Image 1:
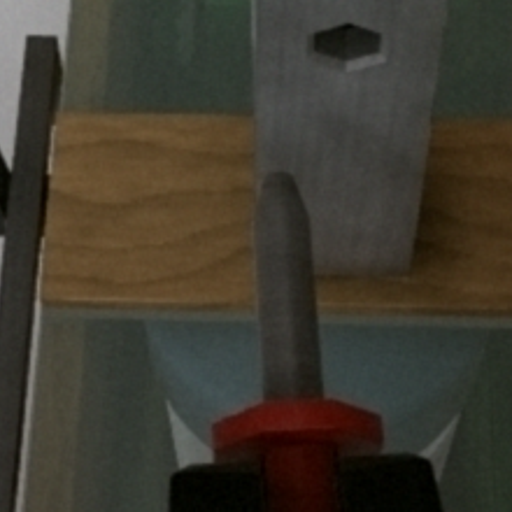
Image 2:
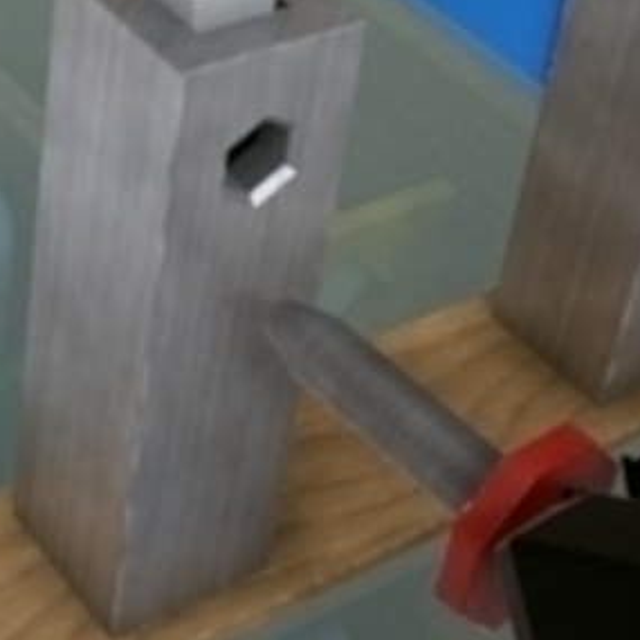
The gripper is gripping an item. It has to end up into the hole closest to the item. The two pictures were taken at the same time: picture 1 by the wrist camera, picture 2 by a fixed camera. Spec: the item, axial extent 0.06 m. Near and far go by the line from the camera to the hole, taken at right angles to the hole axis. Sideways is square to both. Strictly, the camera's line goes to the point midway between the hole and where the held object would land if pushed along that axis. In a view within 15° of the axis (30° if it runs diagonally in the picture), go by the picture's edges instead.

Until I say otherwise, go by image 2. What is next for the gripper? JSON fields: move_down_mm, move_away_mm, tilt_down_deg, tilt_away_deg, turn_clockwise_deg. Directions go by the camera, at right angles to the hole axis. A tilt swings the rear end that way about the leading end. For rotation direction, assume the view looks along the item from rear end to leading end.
{"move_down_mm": -8.6, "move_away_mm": 1.1, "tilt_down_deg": 3, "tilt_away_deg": -3, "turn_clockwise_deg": 0}
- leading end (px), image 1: x=277, y=177
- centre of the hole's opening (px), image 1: x=347, y=47
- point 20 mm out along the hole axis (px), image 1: x=348, y=219
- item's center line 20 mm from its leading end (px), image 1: x=290, y=360
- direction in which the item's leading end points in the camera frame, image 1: [-0.05, -0.83, 0.56]
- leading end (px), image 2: x=277, y=313
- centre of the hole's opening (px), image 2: x=261, y=161
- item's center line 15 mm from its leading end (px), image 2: x=402, y=419
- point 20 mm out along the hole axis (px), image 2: x=405, y=290
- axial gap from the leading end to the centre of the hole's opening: 12.9 mm
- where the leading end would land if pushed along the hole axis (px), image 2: x=189, y=227
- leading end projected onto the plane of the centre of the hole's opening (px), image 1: x=279, y=70
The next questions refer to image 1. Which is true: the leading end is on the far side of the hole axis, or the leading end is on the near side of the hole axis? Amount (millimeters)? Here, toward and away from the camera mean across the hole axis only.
4.8 mm to the far side
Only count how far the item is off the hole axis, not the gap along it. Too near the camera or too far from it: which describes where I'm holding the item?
Too far from it.
